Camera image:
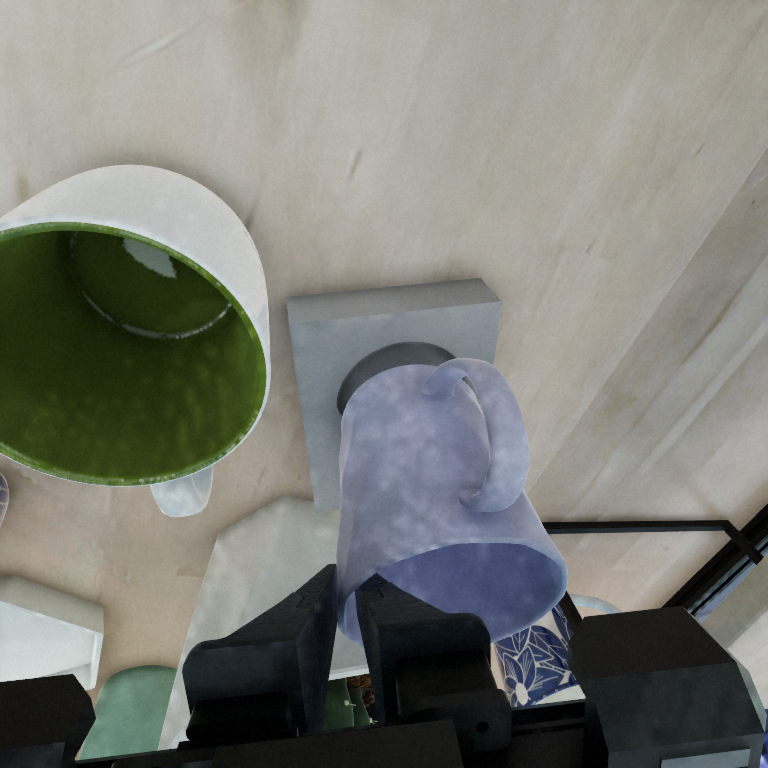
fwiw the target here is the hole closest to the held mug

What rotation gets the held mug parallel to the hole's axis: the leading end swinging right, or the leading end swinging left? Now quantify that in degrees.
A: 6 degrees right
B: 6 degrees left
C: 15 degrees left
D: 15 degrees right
B
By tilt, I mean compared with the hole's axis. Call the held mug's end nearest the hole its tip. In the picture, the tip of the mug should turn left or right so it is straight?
left
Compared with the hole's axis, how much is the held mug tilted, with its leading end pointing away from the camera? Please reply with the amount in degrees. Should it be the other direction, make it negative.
-4
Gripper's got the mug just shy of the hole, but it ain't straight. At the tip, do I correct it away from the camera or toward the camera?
Away
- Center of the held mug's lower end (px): (409, 416)
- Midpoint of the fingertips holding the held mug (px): (345, 567)
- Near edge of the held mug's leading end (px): (389, 368)
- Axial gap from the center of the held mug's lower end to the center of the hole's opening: 12.8 mm
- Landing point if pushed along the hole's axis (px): (403, 401)
